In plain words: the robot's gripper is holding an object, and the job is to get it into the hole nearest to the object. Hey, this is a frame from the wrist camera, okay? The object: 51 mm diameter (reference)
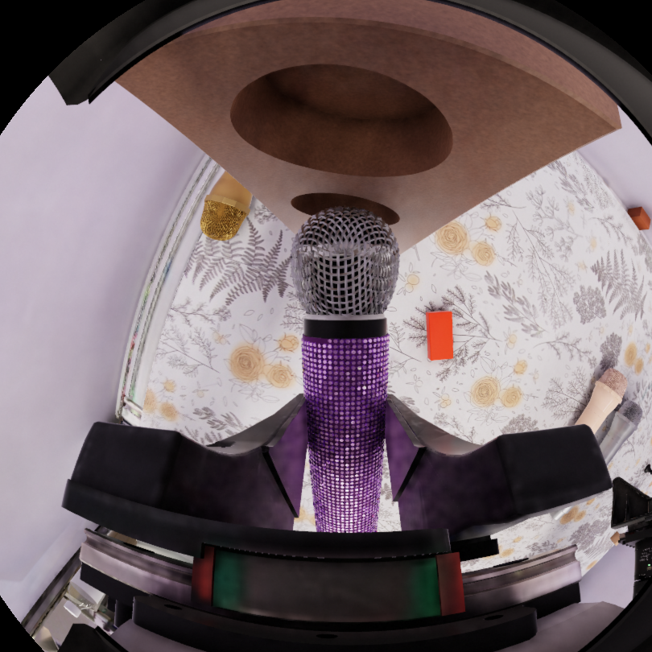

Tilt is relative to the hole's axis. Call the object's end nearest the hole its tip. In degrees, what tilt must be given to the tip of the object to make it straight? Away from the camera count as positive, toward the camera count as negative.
-2°
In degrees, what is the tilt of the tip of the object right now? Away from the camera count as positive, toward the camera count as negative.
+2°
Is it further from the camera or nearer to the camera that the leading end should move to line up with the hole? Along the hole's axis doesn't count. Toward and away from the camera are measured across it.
Further
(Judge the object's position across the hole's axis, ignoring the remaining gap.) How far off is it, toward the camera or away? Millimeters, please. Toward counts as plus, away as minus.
+7.8 mm
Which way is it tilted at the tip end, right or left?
left
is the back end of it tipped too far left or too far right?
right
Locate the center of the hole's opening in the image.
(345, 211)
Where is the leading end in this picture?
(345, 208)
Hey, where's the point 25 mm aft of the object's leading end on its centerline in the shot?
(345, 258)
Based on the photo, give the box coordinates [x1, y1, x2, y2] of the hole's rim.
[290, 192, 399, 225]
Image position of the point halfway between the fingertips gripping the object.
(345, 390)
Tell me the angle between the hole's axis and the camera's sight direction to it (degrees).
75
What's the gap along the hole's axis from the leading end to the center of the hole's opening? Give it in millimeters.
0.7 mm
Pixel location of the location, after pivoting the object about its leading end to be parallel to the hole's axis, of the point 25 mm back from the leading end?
(336, 258)
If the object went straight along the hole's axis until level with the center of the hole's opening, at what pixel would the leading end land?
(345, 207)
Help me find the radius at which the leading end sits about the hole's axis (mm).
7.8
